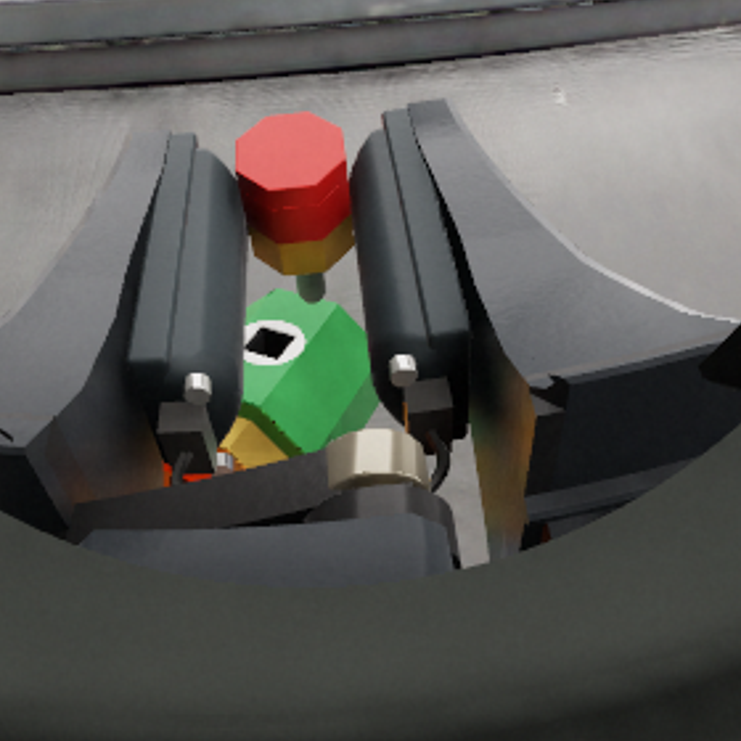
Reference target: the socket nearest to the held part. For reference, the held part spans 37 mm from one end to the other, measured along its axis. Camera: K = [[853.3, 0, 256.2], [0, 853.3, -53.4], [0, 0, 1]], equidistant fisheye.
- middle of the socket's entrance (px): [269, 342]
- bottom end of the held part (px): [312, 296]
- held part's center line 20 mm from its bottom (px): [301, 224]
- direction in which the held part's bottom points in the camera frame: [0.14, 0.86, 0.50]
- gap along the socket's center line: 9.9 mm
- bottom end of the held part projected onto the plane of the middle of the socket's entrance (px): [314, 339]
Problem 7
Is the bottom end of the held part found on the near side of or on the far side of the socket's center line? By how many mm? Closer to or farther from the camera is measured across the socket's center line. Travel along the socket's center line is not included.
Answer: 0.1 mm to the far side
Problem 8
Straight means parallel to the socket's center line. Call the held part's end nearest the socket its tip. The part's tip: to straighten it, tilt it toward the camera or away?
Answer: Toward, by 17°.
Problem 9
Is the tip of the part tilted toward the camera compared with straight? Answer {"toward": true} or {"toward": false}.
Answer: {"toward": false}
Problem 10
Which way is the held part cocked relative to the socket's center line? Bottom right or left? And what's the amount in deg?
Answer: 5 deg right
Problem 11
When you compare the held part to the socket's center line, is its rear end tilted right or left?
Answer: left
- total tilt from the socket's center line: 18 deg
